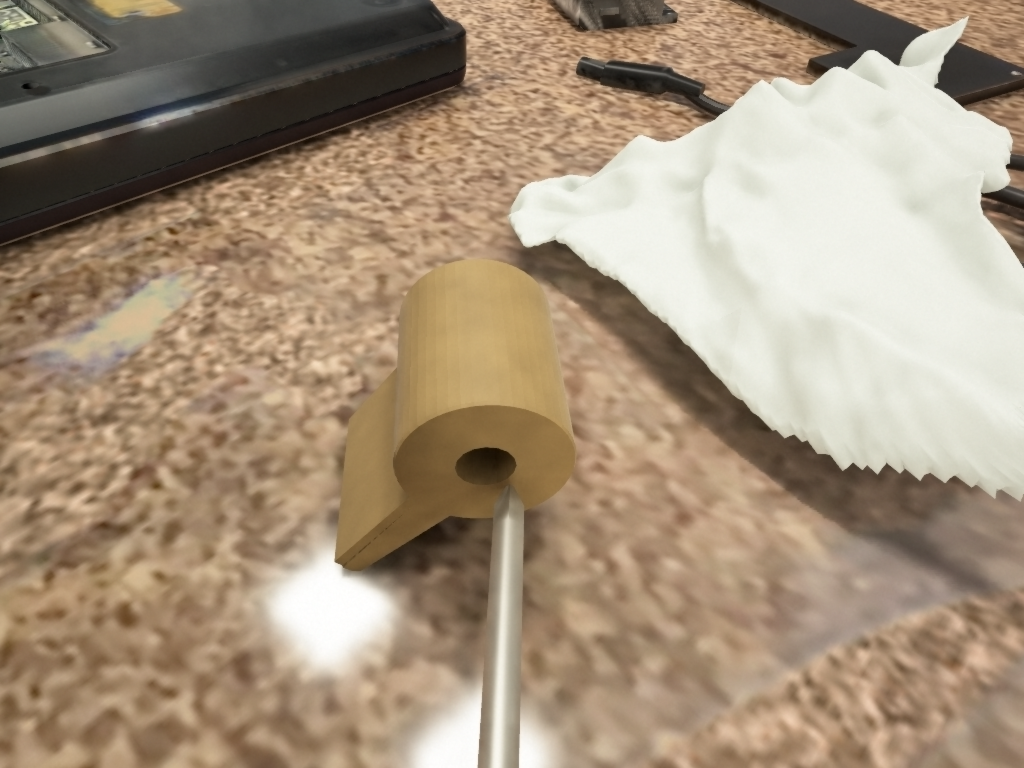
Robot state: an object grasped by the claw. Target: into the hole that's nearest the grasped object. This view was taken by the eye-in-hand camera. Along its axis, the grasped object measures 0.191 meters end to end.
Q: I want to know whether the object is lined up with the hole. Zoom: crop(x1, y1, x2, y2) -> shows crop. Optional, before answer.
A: crop(410, 390, 700, 680)
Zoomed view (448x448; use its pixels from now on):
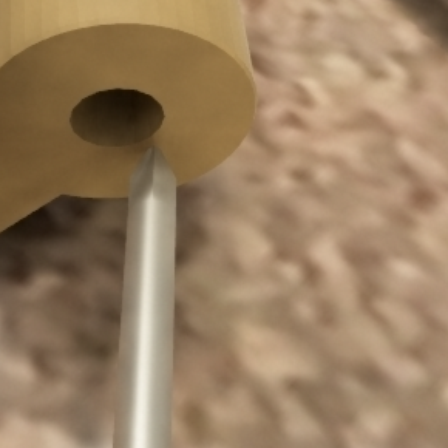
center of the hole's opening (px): (117, 118)
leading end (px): (154, 148)
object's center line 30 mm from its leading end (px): (145, 385)
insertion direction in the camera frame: [-0.08, -0.71, 0.70]
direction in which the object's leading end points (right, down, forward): [0.02, -0.60, 0.80]
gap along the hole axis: 1.5 mm
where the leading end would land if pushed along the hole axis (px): (153, 138)
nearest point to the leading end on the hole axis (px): (117, 129)
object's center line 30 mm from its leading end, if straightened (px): (180, 410)

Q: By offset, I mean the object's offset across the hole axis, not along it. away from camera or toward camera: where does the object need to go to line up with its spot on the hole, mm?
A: toward camera, 4.1 mm

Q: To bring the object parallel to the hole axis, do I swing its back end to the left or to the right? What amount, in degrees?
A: right, 6°

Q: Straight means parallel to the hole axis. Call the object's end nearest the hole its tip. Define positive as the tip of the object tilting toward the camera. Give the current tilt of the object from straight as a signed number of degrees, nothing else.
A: -9

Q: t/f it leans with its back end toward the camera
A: true
